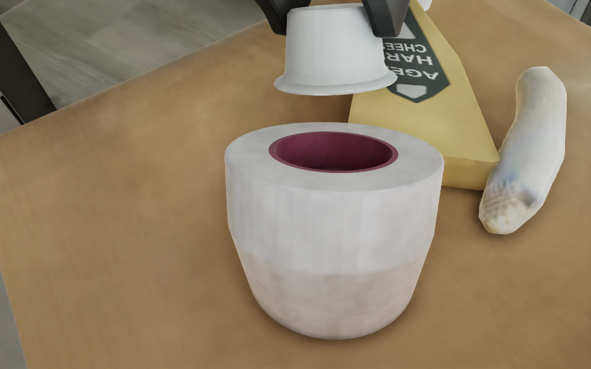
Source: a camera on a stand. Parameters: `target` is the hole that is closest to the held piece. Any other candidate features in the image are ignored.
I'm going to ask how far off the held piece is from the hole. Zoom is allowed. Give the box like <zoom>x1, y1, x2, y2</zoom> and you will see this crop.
<zoom>260, 0, 490, 230</zoom>
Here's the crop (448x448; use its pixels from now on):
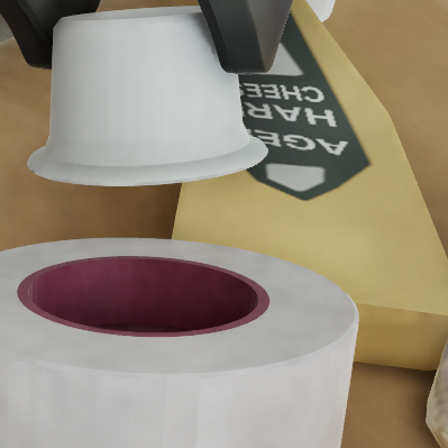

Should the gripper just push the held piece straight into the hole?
Not yet. Tilt the held piece's rear end 5° right, pivoting on its leading end. Shift the held piece 1.7 mm farther from the camera. Then push it straight in.
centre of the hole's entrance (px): (142, 291)
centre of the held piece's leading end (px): (146, 158)
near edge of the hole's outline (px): (140, 332)
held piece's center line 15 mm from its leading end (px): (142, 62)
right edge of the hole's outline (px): (258, 295)
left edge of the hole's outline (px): (28, 286)
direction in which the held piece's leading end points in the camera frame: [0.07, 0.91, 0.40]
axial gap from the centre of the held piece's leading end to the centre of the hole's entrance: 23.4 mm
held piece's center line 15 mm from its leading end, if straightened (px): (150, 62)
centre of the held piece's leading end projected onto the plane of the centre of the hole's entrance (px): (139, 294)
